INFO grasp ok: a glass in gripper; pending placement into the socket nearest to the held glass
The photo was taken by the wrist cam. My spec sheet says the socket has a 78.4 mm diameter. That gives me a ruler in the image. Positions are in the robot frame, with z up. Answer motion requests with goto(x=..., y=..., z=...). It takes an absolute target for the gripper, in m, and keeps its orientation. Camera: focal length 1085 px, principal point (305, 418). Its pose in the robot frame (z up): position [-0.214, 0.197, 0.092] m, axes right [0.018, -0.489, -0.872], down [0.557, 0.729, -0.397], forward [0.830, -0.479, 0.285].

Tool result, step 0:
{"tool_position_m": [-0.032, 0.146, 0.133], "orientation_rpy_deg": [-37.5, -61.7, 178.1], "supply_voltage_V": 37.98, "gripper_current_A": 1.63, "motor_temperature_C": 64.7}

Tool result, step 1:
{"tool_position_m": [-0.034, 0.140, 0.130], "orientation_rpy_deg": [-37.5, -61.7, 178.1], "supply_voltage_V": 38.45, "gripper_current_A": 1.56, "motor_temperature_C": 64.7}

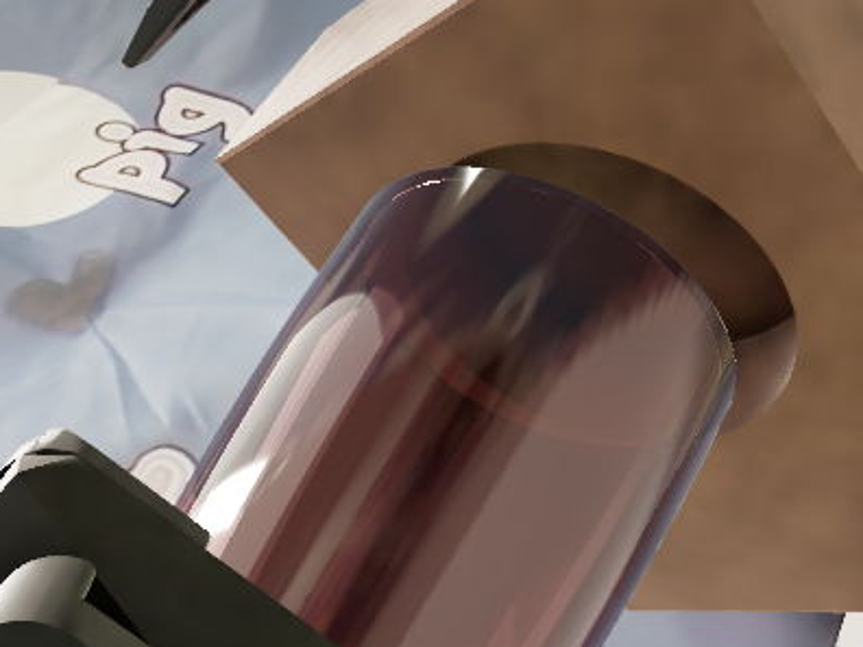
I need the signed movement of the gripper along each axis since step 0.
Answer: [-0.002, -0.006, -0.003]

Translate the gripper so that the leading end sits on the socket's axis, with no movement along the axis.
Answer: goto(x=-0.029, y=0.140, z=0.123)
